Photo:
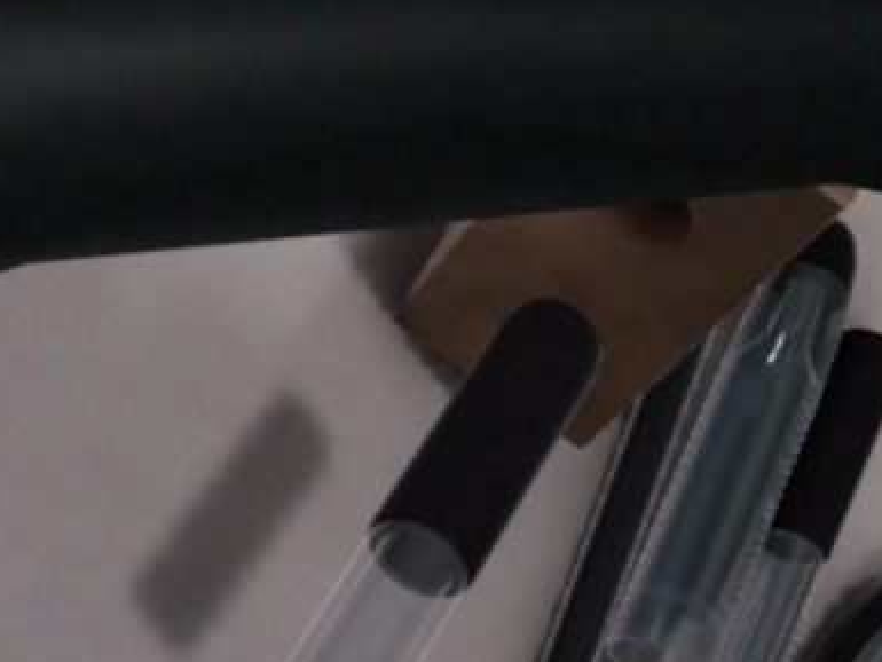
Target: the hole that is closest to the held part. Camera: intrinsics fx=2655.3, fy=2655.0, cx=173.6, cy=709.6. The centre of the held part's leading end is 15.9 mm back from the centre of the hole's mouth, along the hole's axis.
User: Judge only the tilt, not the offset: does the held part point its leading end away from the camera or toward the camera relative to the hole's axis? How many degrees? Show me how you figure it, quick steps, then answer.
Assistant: If it were straight, the held part would be seen about 57° from end-on
It's seen about 48° from end-on
Its rear end leans 57 - 48 = 9° toward the camera, so its leading end points away from the camera
Answer: away, 9 degrees
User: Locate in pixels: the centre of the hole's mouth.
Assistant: [638, 205]
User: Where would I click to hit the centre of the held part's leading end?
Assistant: [558, 332]
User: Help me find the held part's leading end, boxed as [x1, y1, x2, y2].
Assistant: [510, 291, 607, 372]
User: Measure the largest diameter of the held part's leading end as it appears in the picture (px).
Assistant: 104 px
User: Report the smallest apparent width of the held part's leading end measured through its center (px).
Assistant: 70 px
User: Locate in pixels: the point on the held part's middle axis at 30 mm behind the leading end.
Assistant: [410, 571]
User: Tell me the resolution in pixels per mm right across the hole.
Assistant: 11.2
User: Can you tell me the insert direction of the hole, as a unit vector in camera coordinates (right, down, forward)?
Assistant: [0.49, -0.79, 0.37]
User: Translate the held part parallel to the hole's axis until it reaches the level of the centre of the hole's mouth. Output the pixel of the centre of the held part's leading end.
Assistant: [637, 201]
